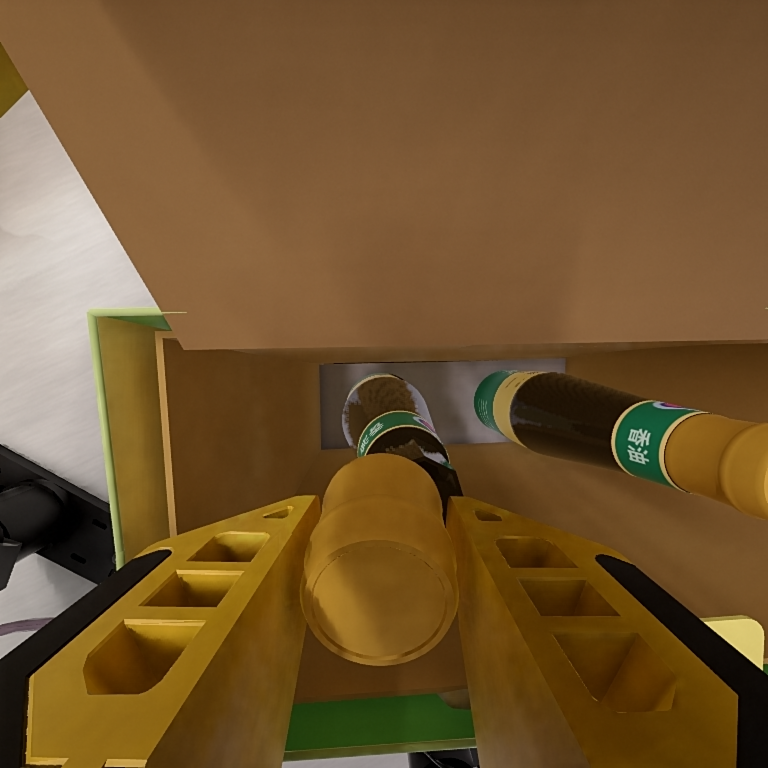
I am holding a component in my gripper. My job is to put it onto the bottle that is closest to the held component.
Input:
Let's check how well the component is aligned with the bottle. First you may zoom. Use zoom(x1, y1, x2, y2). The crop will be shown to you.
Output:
zoom(210, 380, 540, 710)
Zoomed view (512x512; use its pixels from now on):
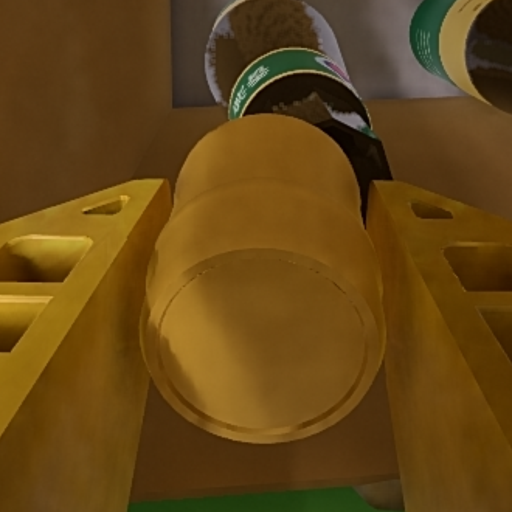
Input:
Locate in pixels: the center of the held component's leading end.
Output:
[267, 196]
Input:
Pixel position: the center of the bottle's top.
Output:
[325, 189]
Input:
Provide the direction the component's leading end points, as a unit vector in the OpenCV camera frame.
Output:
[0.02, -0.23, 0.97]
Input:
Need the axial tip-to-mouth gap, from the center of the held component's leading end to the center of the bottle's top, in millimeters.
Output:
4.0 mm
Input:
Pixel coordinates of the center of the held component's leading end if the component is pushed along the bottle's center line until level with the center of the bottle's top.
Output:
[266, 188]
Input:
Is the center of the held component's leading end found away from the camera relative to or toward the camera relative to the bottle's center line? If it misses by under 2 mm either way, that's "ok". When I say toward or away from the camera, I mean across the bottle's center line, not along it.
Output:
Toward
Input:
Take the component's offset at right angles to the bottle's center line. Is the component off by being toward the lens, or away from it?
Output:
Toward the lens, 3.8 mm.
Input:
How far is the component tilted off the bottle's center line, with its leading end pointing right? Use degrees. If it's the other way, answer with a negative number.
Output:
7
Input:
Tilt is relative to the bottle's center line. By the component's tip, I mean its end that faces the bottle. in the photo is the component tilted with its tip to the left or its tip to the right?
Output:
right
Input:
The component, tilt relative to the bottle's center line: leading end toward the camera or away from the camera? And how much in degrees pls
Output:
Toward, 8°
